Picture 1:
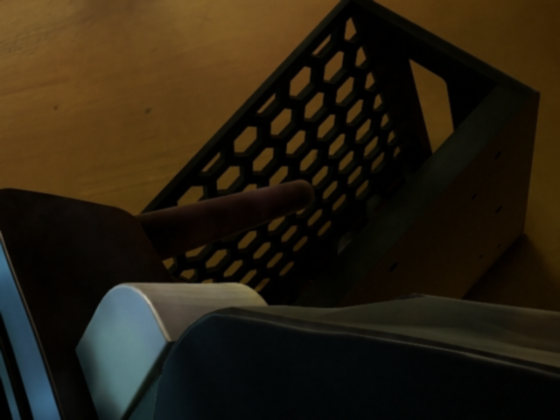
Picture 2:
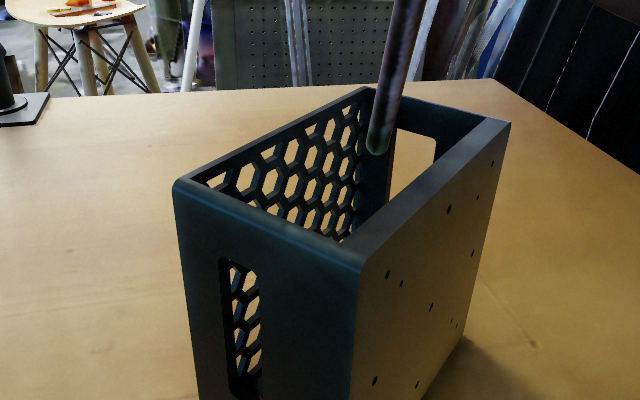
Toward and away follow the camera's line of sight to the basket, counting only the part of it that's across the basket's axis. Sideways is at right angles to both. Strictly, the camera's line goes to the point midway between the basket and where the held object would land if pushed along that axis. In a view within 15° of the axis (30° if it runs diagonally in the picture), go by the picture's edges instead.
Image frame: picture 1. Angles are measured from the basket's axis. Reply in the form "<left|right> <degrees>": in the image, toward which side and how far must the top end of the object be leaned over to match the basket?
right 19
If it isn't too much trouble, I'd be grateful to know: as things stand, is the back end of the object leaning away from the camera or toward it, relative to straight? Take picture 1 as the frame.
Toward
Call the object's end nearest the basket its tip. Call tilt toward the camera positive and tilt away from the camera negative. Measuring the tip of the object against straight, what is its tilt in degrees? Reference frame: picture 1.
-21°
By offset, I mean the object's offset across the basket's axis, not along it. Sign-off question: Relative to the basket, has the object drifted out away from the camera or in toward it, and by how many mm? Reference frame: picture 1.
In toward the camera, 10.2 mm
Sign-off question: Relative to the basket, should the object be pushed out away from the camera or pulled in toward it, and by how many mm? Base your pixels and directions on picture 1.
Out away from the camera, 10.2 mm
